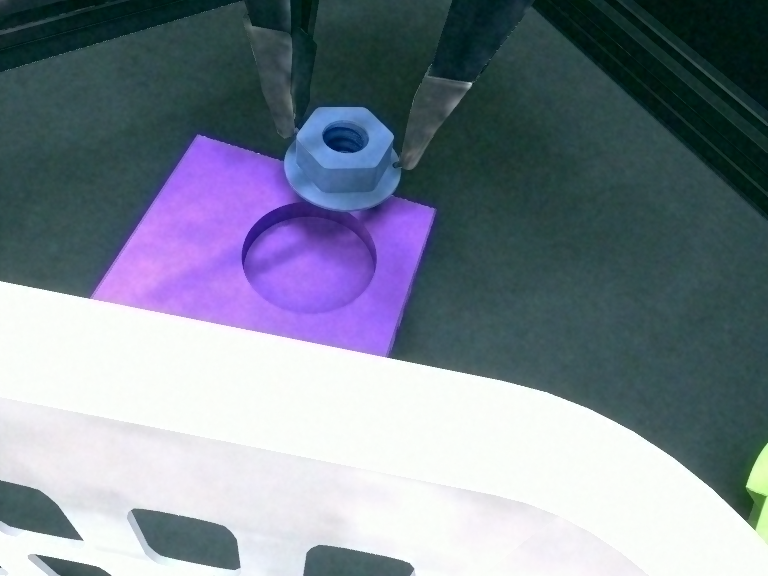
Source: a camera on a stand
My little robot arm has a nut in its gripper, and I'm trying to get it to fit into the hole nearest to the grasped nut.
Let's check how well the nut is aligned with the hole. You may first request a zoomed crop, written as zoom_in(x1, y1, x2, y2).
zoom_in(200, 10, 610, 420)
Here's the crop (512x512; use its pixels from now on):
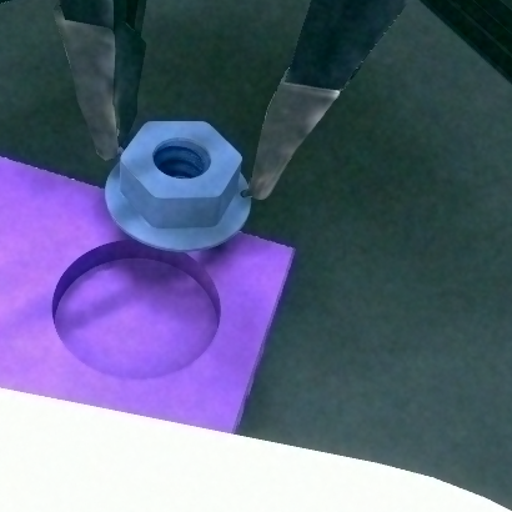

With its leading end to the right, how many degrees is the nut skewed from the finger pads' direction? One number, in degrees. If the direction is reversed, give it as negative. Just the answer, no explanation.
-1

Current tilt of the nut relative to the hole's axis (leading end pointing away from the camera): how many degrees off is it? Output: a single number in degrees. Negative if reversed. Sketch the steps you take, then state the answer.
Leading end at x=178, y=197
10 mm back along its center line: x=181, y=166
If it were straight, that would be at x=181, y=167
The difference has a component of 1.8 px further from the camera
At about 3.33 px/mm, that's 1.8 / 3.33 = 0.5 mm
Its rear end leans asin(0.5 / 10) = 3° that way, so its leading end points nearer to the camera
Answer: -3

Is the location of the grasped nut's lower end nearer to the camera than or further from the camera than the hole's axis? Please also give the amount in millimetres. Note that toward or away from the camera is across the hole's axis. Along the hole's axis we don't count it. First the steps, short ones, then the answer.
Leading end at x=178, y=197, hole at x=137, y=305
Gap along the axis ≈ 12.4 mm
Pushed straight in, it lands at x=175, y=231
Its miss has a component of 76.2 px further from the camera
Scale that way ≈ 3.38 px/mm
Offset = 76.2 / 3.38 = 22.5 mm
Answer: 22.5 mm further

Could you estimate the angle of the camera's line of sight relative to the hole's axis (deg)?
34

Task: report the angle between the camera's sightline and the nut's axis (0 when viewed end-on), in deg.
45
